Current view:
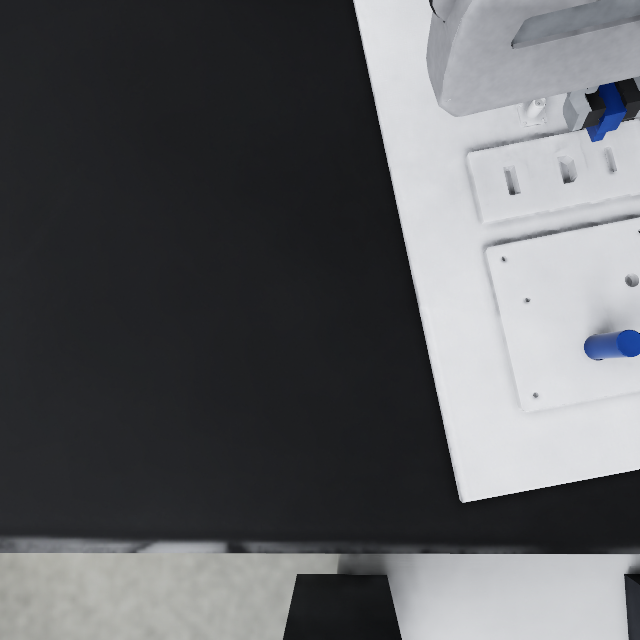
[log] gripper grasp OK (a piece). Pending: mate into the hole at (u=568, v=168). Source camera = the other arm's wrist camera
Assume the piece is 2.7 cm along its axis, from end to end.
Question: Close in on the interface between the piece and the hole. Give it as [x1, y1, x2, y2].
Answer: [520, 70, 640, 190]
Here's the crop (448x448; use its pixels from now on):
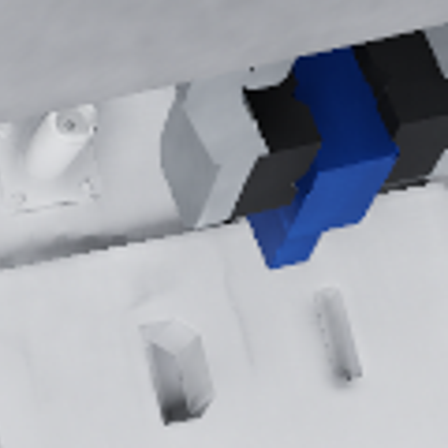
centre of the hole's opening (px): [179, 369]
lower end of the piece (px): [276, 222]
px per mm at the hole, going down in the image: 5.5
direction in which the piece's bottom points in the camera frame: [0.14, 0.32, 0.94]
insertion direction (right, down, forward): [0.04, 0.10, 0.99]
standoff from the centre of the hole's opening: 35 mm
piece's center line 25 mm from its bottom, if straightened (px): [353, 148]
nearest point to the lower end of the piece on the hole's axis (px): [269, 288]
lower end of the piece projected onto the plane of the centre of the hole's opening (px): [186, 310]
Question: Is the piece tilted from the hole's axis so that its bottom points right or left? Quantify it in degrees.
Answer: right, 6 degrees
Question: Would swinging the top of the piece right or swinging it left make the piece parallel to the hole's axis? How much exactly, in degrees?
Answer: right, 6 degrees
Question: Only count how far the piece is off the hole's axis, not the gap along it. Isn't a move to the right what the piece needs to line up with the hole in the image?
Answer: No
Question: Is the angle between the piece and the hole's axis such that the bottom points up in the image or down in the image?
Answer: down
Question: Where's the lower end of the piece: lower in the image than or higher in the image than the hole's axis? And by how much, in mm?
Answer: higher, 11 mm
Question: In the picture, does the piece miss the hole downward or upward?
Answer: It misses upward in the picture.
